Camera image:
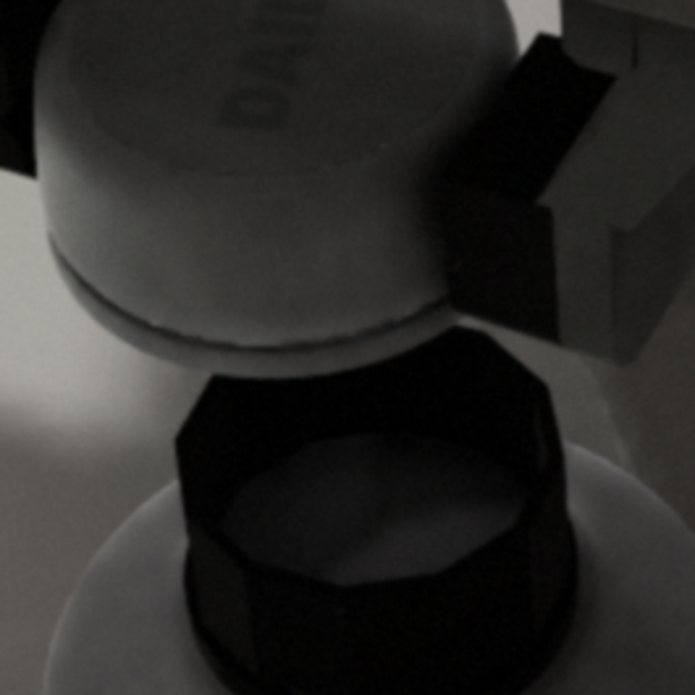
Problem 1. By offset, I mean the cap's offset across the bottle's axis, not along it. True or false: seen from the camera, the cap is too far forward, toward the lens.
True
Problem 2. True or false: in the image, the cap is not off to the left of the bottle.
False
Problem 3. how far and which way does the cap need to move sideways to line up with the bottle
4.2 mm right
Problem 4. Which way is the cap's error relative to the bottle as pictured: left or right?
Left
